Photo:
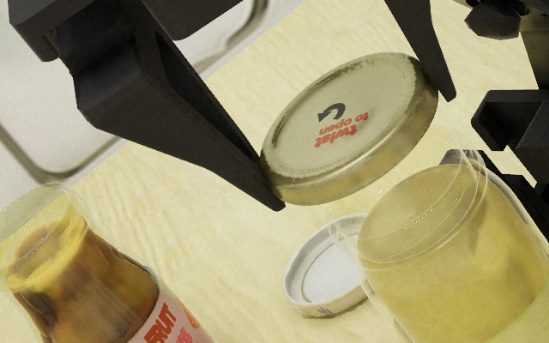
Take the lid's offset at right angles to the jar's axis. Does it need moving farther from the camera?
Yes.
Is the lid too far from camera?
No
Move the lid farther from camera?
Yes
